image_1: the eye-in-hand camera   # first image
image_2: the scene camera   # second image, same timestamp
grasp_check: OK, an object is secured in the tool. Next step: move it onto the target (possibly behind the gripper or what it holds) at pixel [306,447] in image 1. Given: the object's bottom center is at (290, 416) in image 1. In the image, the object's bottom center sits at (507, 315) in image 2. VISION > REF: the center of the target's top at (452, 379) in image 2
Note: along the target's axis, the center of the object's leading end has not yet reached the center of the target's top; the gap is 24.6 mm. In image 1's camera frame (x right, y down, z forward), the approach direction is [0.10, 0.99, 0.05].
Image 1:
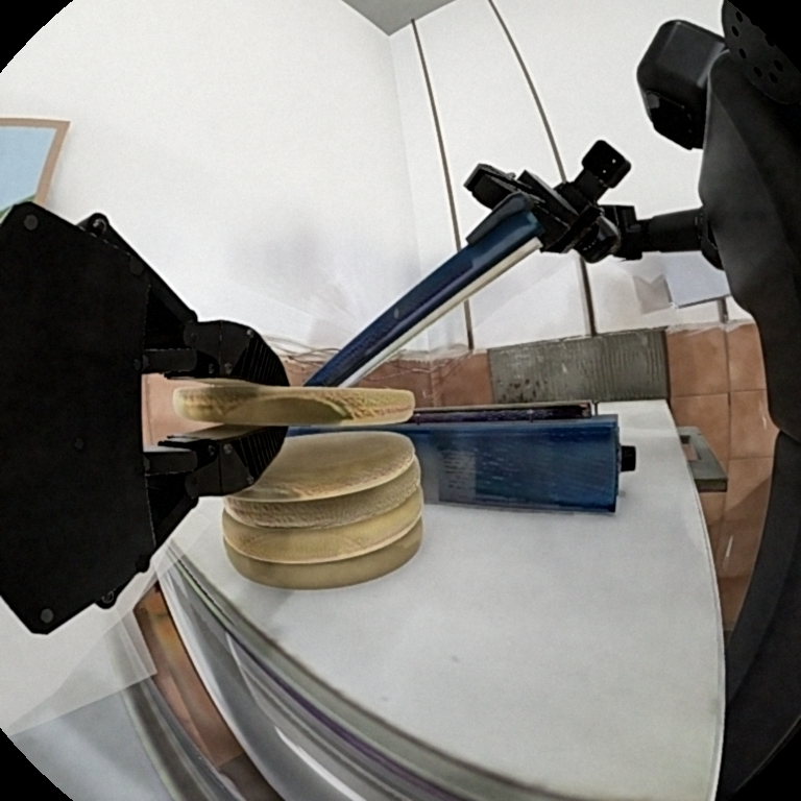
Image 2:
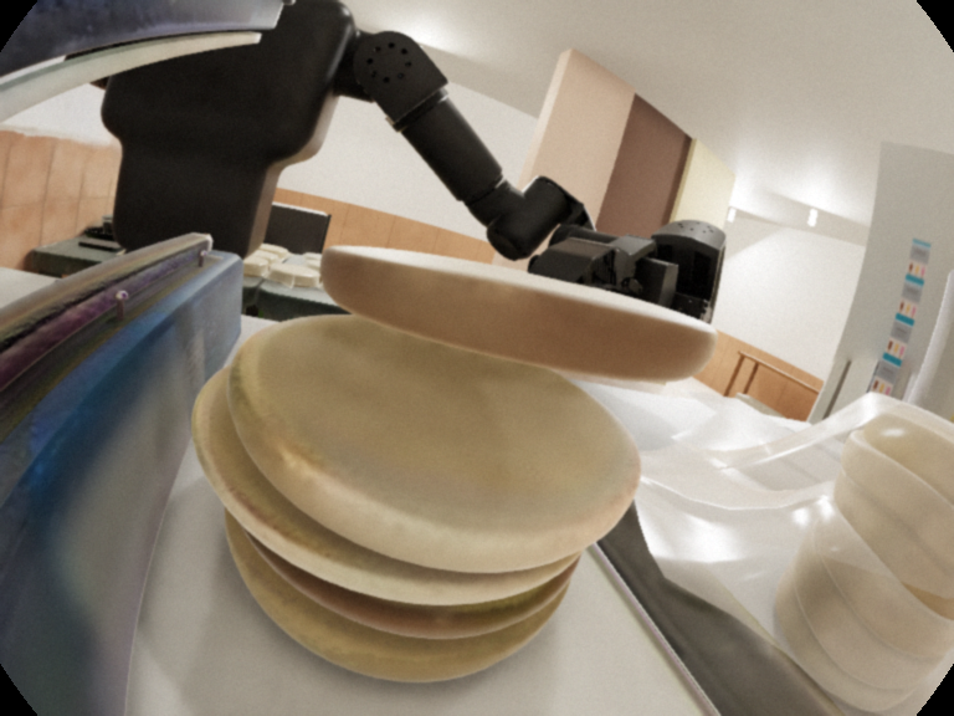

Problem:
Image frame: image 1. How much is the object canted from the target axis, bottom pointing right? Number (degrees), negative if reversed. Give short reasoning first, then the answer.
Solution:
Bottom at (290, 416)
10 mm back along its center line: (290, 400)
If it were straight, that would be at (288, 400)
The difference has a component of 1.9 px right
At about 1.58 px/mm, that's 1.9 / 1.58 = 1.2 mm
Its upper end leans asin(1.2 / 10) = 7° that way, so its bottom points left
Answer: -7
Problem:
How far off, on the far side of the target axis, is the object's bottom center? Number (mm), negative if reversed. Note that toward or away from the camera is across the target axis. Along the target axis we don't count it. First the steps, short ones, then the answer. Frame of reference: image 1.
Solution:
Image 1: bottom at (290, 416), target at (306, 447)
Image 2: bottom at (507, 315), target at (452, 379)
Let g be the gap along the axis, d the offset away from image 1's camera, and s the offset to the right in image 1
s ≈ -8.0 mm
In image 1 it looks 20.5 mm out along the axis: 0.99 g + 0.15 d = 20.5
In image 2 it looks 30.8 mm out along the axis: 0.94 g - 0.34 d + 0.07 s = 30.8
Solving: g = 24.4 mm, d = -24.7 mm
Answer: -24.7
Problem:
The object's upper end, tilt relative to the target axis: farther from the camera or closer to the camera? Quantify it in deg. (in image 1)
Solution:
0°
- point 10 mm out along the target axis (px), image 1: (304, 433)
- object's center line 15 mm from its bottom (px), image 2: (515, 278)
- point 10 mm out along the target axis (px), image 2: (460, 353)
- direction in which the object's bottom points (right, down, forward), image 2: [-0.18, 0.95, 0.26]
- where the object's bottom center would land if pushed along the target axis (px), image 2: (488, 371)
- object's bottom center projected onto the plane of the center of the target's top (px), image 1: (295, 454)
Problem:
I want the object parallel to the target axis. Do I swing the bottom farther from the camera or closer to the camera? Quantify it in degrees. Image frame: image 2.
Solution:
farther, 1°
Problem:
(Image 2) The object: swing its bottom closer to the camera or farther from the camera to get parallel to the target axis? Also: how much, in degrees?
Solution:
farther, 1°
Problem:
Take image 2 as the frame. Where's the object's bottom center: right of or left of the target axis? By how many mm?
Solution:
right, 12.1 mm
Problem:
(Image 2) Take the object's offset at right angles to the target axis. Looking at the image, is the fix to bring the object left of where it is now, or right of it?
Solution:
The fix is to bring it left.
